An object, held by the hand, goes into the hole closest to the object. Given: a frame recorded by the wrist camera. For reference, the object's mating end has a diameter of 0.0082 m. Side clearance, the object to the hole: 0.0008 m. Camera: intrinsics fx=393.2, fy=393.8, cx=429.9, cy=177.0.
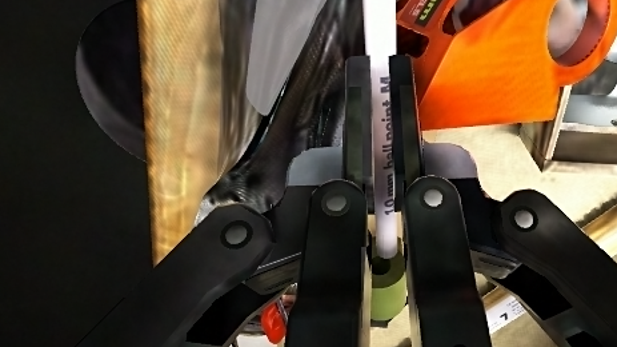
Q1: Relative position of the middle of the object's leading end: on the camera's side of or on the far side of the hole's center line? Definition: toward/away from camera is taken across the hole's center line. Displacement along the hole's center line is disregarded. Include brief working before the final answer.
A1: Leading end at (387, 251), hole at (379, 265)
Gap along the axis ≈ 14.2 mm
Pushed straight in, it lands at (388, 271)
Its miss has a component of 7.1 px towards the camera
Scale that way ≈ 1.99 px/mm
Offset = 7.1 / 1.99 = 3.6 mm
Answer: Camera's side
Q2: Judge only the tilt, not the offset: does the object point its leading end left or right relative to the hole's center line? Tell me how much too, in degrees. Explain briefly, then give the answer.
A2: Leading end at (387, 251)
50 mm back along its center line: (384, 147)
If it were straight, that would be at (381, 154)
The difference has a component of 2.6 px right
At about 3.19 px/mm, that's 2.6 / 3.19 = 0.8 mm
Its tail end leans asin(0.8 / 50) = 1° that way, so its leading end points left
Answer: Left, 1°
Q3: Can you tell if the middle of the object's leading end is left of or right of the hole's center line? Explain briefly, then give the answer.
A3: Leading end at (387, 251), hole at (379, 265)
Gap along the axis ≈ 14.2 mm
Pushed straight in, it lands at (388, 271)
Its miss has a component of 8.2 px right
Scale that way ≈ 2.37 px/mm
Offset = 8.2 / 2.37 = 3.5 mm
Answer: Right
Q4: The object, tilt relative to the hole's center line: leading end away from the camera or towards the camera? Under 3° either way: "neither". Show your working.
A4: Leading end at (387, 251)
50 mm back along its center line: (384, 147)
If it were straight, that would be at (381, 154)
The difference has a component of 6.4 px away from the camera
At about 2.0 px/mm, that's 6.4 / 2.0 = 3.2 mm
Its tail end leans asin(3.2 / 50) = 4° that way, so its leading end points towards the camera
Answer: Towards
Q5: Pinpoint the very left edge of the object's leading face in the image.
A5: (376, 252)
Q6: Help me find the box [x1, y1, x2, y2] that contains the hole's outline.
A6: [368, 255, 391, 275]
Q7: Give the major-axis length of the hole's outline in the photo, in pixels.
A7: 23 px
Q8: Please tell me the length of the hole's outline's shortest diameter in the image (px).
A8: 19 px
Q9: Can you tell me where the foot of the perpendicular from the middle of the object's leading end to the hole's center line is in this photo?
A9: (378, 244)
